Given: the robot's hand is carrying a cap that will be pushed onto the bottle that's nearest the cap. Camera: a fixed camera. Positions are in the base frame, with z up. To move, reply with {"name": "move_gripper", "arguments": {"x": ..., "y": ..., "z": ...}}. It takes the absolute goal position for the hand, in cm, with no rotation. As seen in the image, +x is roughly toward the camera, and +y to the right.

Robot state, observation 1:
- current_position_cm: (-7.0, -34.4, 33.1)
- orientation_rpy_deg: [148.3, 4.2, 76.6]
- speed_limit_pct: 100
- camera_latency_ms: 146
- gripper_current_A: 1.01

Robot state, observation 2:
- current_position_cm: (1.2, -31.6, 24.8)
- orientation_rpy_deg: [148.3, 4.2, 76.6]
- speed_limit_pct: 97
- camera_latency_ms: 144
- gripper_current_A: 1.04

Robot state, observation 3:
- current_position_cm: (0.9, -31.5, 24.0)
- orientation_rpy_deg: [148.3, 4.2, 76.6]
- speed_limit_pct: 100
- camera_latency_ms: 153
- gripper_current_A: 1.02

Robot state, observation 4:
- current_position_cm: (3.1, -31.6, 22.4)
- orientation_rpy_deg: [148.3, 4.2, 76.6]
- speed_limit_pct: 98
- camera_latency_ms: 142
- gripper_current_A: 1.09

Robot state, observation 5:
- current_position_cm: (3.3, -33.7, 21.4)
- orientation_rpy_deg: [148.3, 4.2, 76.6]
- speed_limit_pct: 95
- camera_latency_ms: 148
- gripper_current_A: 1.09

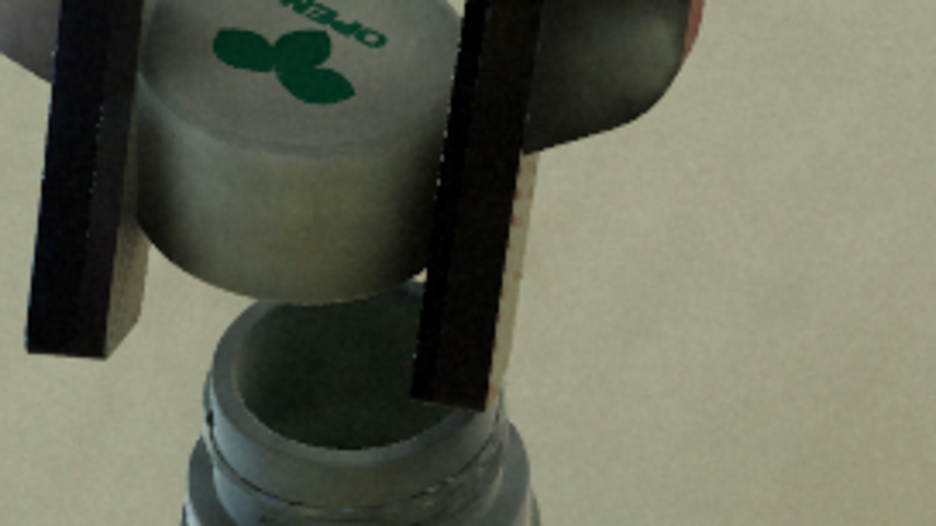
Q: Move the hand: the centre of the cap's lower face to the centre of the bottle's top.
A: {"name": "move_gripper", "arguments": {"x": 3.8, "y": -33.3, "z": 19.8}}
